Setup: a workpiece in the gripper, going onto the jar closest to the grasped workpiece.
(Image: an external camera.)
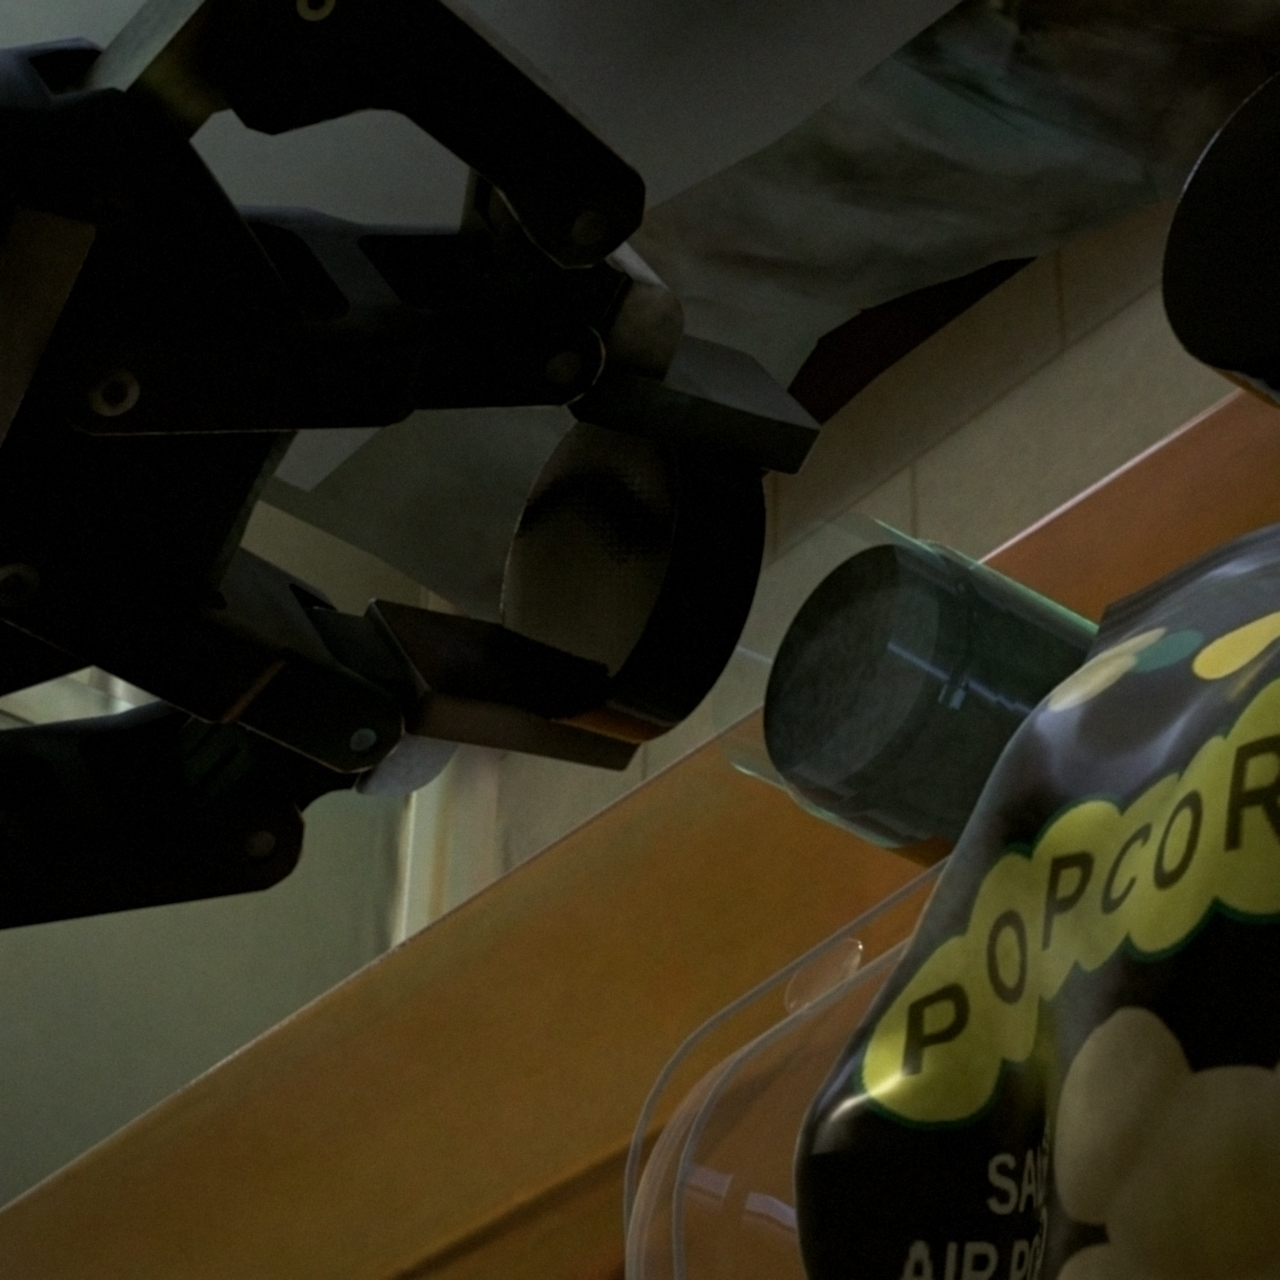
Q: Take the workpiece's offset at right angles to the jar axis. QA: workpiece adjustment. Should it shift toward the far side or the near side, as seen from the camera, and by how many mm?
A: Far side, 4.5 mm
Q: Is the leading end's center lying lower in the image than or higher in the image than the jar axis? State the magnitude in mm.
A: Lower, 0.4 mm
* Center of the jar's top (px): (848, 664)
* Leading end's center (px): (669, 579)
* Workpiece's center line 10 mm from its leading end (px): (605, 560)
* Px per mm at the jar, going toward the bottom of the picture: 7.2
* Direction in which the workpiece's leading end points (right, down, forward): [0.83, 0.24, 0.50]
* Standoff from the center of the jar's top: 34.4 mm
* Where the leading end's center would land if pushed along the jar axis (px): (863, 675)
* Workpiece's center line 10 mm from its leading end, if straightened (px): (609, 550)
